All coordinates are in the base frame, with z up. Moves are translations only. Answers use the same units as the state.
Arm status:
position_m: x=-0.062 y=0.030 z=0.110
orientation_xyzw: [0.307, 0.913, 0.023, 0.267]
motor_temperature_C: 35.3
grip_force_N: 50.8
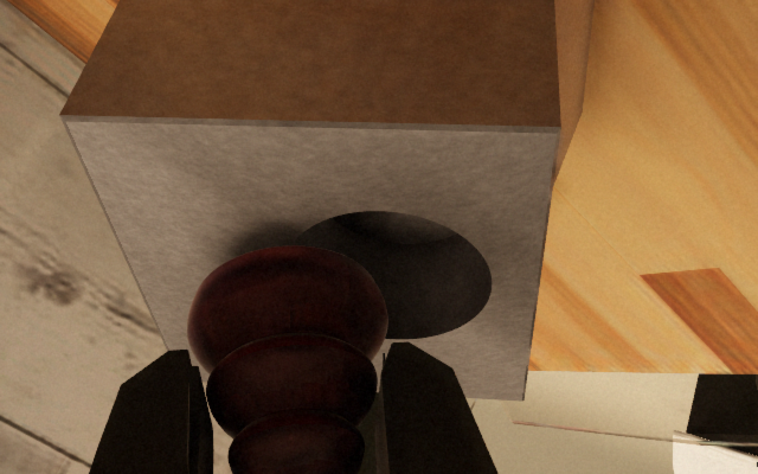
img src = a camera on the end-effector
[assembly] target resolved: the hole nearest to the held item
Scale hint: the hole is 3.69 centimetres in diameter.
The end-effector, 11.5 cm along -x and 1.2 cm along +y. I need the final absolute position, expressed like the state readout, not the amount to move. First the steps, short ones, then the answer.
Now at x=-0.062 y=0.030 z=0.110
Move by x=-0.115 y=0.012 z=0.000
x: -0.062 - 0.115 = -0.177
y: 0.030 + 0.012 = 0.042
z: 0.110 + 0.000 = 0.110
Final answer: x=-0.177 y=0.042 z=0.110
